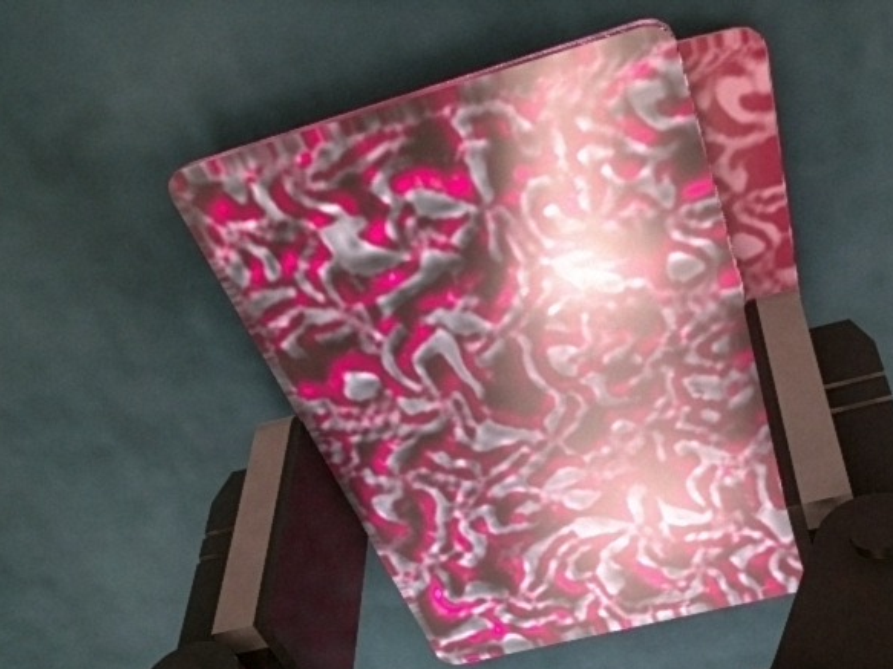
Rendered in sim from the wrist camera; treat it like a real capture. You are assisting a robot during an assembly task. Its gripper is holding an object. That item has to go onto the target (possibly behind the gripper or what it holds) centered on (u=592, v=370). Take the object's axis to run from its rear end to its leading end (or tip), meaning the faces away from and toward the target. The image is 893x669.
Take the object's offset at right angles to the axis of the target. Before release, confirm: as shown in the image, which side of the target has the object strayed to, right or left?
Left
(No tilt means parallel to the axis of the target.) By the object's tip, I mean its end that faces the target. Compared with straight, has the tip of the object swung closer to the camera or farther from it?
farther
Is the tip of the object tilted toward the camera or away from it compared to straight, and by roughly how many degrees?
Away from the camera, 3°
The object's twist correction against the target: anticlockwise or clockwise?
The twist correction is clockwise.
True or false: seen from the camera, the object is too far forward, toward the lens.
True
